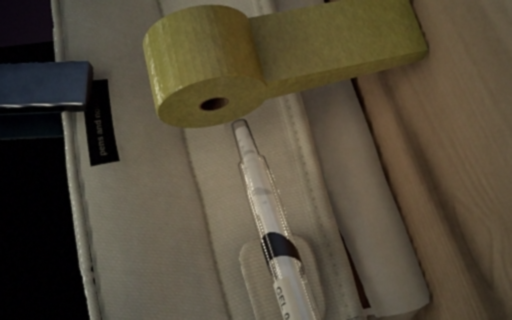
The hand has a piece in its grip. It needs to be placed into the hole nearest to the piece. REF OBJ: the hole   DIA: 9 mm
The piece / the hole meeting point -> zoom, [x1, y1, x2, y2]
[160, 40, 340, 220]
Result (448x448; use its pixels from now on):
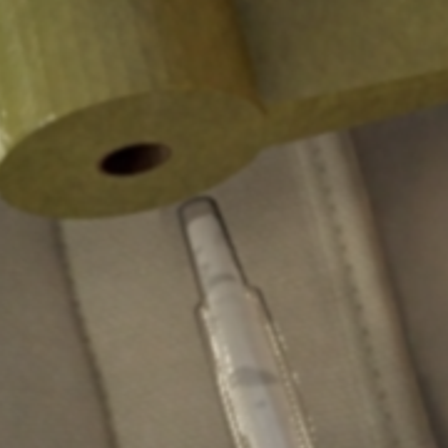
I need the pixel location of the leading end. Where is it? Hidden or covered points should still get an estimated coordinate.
(196, 206)
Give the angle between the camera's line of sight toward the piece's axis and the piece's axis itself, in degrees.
57 deg
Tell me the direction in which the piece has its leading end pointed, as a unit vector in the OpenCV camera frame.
[-0.27, -0.83, 0.49]
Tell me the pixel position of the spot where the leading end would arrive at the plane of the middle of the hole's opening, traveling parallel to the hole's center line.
(186, 167)
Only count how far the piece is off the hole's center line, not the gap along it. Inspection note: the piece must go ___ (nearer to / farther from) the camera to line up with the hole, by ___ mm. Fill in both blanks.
Nearer to, 6.4 mm
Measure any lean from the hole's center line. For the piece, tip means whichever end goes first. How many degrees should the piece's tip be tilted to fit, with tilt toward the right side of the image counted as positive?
3°
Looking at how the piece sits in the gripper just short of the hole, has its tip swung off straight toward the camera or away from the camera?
Its tip has swung 12° away from the camera.
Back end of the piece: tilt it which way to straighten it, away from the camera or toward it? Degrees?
Away from the camera, 12°
